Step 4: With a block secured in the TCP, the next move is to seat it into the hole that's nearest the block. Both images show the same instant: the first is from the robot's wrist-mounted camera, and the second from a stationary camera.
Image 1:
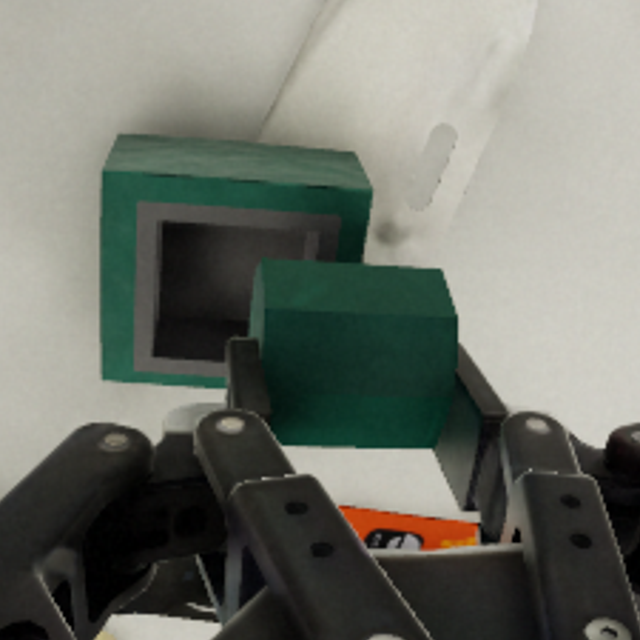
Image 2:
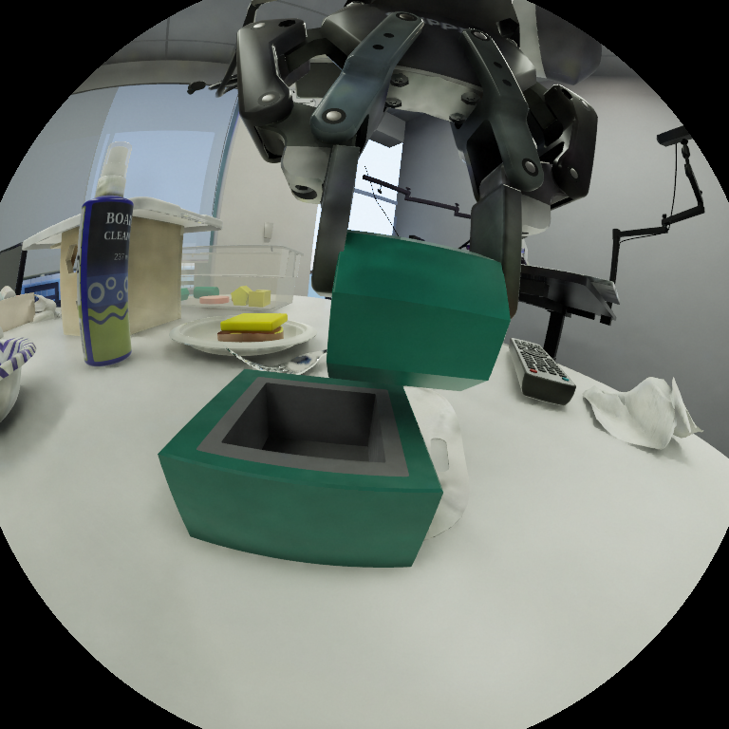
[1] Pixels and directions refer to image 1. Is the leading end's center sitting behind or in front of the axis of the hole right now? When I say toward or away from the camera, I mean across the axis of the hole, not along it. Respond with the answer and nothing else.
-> In front
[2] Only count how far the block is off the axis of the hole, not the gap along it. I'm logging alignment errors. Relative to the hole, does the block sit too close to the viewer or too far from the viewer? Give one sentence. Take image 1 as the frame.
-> It sits too close to the viewer.
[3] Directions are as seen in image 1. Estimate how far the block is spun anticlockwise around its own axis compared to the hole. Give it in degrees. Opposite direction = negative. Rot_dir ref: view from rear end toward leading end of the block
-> 0
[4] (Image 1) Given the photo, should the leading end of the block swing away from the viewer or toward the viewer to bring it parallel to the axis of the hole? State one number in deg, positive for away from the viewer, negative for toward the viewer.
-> +12
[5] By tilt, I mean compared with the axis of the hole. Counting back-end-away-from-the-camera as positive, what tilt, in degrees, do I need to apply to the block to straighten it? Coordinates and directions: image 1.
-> -12 degrees
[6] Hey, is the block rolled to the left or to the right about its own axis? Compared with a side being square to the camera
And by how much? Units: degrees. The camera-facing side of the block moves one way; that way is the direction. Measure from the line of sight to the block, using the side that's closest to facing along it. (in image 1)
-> Right, 16°
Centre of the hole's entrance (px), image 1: (232, 297)
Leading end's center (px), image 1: (334, 299)
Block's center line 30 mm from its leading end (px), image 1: (349, 390)
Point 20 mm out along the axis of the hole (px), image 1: (232, 337)
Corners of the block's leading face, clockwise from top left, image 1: (255, 262), (423, 272), (406, 332), (248, 325)
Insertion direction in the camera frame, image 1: [-0.01, -0.47, 0.88]
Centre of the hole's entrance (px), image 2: (311, 414)
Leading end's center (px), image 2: (395, 370)
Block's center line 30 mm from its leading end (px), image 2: (415, 274)
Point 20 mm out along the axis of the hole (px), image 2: (314, 349)
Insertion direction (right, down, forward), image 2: [-0.11, 0.94, 0.31]
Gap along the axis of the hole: 13.5 mm
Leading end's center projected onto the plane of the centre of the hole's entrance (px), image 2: (389, 409)
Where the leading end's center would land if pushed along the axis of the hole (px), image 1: (328, 274)
